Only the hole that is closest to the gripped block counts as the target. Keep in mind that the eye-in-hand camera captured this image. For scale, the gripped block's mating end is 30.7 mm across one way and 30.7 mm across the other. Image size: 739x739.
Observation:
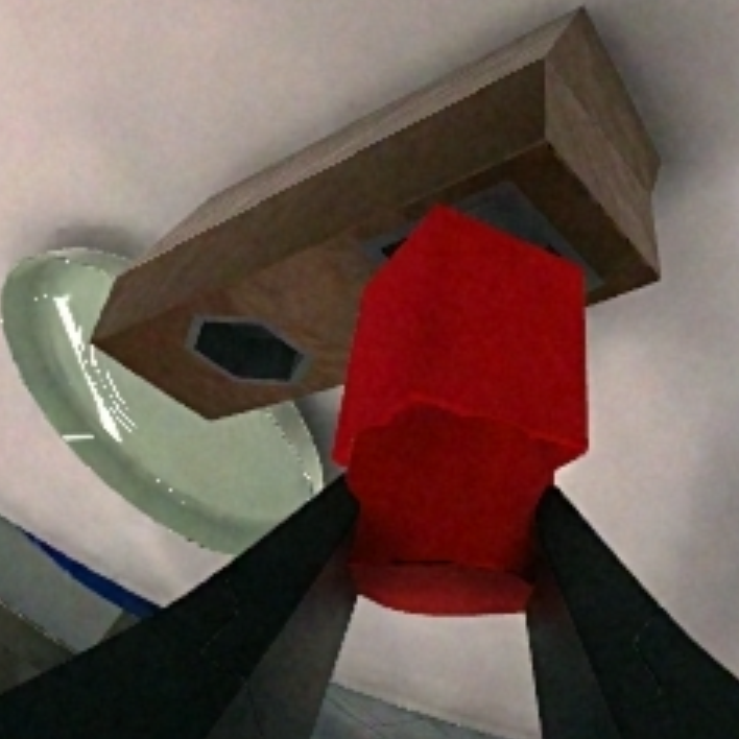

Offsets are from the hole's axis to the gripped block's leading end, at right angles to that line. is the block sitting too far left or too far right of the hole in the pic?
too far left

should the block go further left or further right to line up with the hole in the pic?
further right

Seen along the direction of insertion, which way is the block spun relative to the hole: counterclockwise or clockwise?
It's spun counterclockwise.

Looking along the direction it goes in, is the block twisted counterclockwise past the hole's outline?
Yes.

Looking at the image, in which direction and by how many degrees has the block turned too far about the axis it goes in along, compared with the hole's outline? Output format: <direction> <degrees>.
counterclockwise 24

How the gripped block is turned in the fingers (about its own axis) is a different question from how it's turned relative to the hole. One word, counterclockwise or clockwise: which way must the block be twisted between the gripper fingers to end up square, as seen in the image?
counterclockwise

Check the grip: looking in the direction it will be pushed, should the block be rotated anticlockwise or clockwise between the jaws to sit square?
It should be rotated anticlockwise between the jaws.

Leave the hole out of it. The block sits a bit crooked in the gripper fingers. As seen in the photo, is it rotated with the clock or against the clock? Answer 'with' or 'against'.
with

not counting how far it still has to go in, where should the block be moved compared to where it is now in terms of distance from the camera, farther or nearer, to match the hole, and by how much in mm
farther, 12.8 mm

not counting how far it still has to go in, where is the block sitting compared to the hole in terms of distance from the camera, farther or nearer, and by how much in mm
nearer, 12.8 mm

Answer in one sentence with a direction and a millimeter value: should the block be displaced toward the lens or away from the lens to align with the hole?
It should be displaced 12.8 mm away from the lens.
